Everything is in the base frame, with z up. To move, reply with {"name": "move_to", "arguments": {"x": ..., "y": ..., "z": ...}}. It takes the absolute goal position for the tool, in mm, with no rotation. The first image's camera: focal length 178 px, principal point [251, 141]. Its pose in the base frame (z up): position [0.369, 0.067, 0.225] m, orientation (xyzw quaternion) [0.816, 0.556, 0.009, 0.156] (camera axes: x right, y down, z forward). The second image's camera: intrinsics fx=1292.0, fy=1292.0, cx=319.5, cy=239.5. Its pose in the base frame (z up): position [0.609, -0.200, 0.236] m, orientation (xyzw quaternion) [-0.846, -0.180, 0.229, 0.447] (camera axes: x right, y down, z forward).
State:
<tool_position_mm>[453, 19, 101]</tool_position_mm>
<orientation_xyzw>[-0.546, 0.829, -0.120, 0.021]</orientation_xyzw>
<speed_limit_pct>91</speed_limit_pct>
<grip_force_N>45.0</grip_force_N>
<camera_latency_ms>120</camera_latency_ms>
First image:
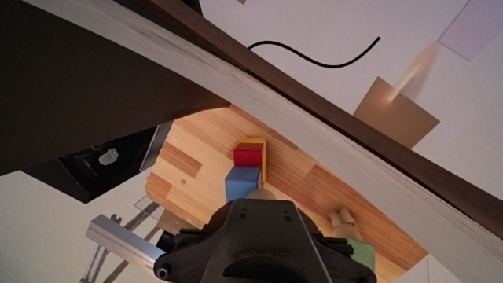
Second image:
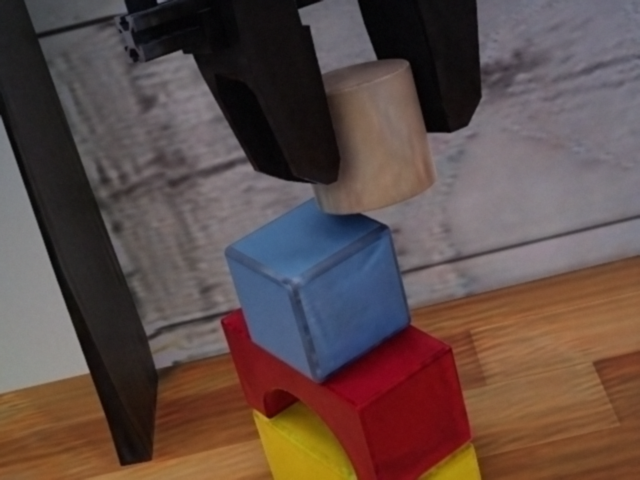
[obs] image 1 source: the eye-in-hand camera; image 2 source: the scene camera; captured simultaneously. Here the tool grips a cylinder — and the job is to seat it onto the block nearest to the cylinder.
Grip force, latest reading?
45.0 N

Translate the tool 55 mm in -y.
{"name": "move_to", "arguments": {"x": 453, "y": -36, "z": 101}}

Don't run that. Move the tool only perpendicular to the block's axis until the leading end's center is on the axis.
{"name": "move_to", "arguments": {"x": 440, "y": 4, "z": 101}}
